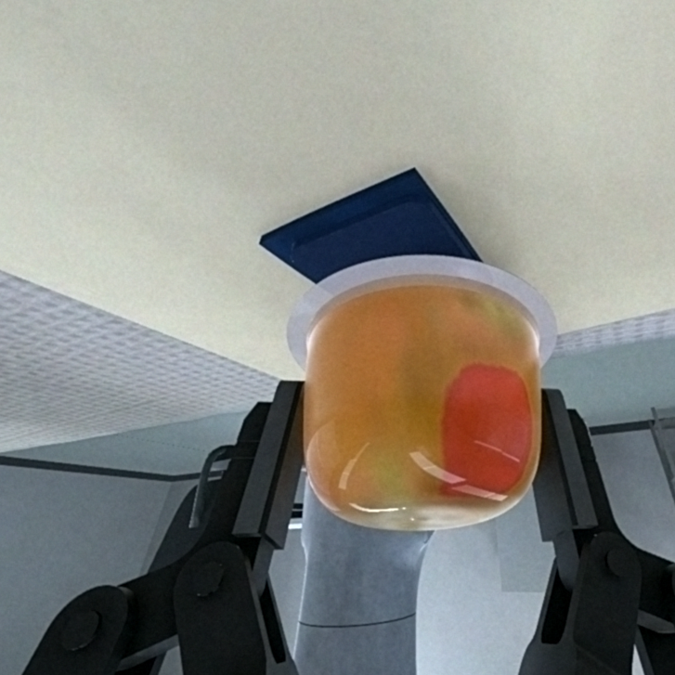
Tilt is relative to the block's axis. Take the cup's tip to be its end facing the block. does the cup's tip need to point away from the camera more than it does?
no
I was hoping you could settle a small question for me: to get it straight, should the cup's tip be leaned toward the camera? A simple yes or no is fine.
Yes
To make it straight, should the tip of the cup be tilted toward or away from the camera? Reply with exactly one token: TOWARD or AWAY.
TOWARD
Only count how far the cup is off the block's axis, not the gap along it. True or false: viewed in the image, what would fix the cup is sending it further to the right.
False
